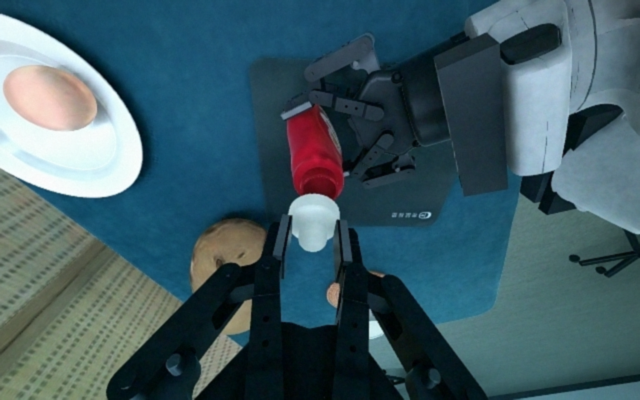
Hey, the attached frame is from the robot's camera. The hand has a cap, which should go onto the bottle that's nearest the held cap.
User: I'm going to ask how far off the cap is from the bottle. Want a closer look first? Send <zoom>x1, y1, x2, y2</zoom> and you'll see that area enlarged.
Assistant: <zoom>260, 140, 380, 260</zoom>
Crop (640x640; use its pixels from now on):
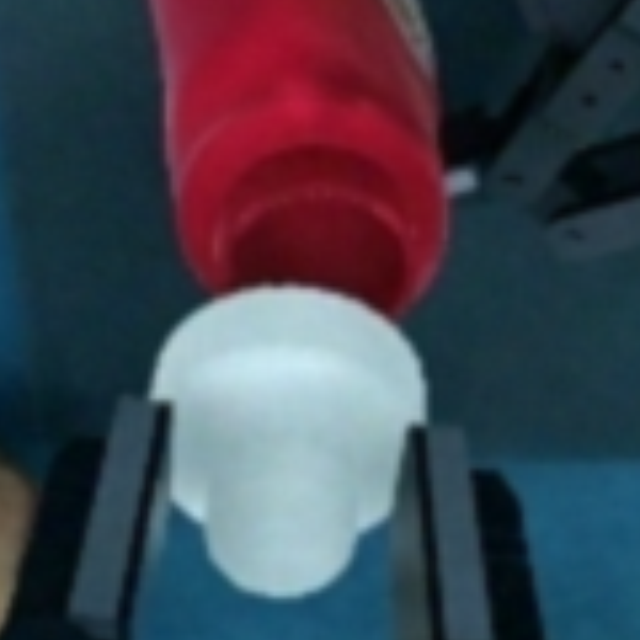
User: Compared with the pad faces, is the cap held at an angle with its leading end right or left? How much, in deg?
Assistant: right, 0.3°
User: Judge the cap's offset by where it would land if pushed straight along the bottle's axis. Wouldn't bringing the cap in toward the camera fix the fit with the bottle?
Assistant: Yes
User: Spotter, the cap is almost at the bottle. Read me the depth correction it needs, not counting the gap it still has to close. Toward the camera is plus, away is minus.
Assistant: +12 mm
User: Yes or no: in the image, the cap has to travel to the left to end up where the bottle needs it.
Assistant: No
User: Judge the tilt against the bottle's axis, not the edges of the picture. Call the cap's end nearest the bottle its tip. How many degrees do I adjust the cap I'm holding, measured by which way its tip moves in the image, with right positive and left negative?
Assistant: -4.1°
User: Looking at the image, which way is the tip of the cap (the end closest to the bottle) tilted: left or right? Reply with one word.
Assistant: right
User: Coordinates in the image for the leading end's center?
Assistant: (289, 391)
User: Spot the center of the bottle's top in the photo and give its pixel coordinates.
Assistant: (317, 274)
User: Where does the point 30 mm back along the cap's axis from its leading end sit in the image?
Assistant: (279, 553)
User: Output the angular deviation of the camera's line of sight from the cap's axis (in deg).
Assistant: 42.2°
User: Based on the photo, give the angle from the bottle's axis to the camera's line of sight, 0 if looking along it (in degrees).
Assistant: 33.7°
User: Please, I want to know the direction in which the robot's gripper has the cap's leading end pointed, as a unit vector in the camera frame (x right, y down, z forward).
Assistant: [0.02, -0.63, 0.78]
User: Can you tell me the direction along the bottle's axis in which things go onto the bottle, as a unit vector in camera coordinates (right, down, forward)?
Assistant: [-0.05, -0.58, 0.81]
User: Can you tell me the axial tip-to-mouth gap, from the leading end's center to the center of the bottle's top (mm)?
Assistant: 12 mm
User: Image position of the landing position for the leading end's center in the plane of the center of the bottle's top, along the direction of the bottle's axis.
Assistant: (287, 342)
